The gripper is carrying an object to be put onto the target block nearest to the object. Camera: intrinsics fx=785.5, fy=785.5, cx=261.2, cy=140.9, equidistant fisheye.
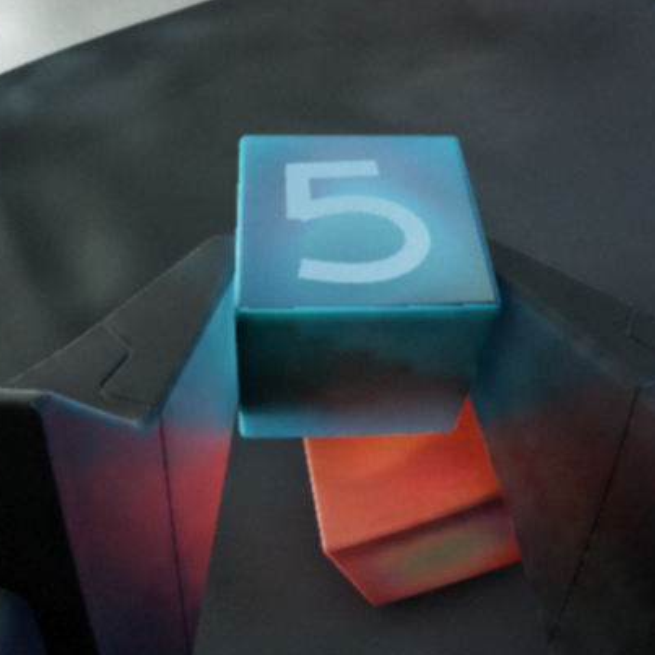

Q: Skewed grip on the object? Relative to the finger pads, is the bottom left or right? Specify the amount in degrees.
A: left, 0.4°
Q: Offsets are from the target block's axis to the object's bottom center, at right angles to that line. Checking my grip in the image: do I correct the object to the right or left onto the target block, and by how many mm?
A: Right, 1.0 mm
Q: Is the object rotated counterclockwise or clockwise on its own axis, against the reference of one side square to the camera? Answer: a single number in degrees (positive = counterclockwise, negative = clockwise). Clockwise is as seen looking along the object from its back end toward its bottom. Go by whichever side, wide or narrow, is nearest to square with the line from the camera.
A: 9.8
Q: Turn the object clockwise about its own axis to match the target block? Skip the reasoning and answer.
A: no
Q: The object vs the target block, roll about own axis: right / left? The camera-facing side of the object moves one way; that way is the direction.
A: left
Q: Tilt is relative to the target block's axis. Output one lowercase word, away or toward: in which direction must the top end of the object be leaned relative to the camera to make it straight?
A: away
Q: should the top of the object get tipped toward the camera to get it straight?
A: no
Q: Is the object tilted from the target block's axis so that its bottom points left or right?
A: left
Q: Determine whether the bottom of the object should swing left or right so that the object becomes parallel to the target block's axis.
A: right
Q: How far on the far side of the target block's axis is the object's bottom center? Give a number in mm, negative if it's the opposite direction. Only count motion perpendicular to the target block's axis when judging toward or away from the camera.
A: 8.7
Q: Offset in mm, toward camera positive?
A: -8.7 mm
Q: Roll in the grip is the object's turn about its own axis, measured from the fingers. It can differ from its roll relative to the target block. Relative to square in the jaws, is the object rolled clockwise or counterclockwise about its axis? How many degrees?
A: clockwise, 0.2°
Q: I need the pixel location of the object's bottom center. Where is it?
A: [342, 351]
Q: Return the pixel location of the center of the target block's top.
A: [397, 442]
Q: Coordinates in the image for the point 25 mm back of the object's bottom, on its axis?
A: [357, 238]
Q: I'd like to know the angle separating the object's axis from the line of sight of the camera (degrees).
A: 34.7°
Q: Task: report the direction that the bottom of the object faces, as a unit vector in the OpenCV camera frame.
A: [0.00, 0.76, 0.65]
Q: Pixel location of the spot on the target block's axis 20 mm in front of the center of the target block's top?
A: [363, 375]
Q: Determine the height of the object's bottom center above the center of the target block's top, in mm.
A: 16.3 mm
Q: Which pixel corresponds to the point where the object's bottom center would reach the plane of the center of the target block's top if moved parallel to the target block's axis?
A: [371, 406]
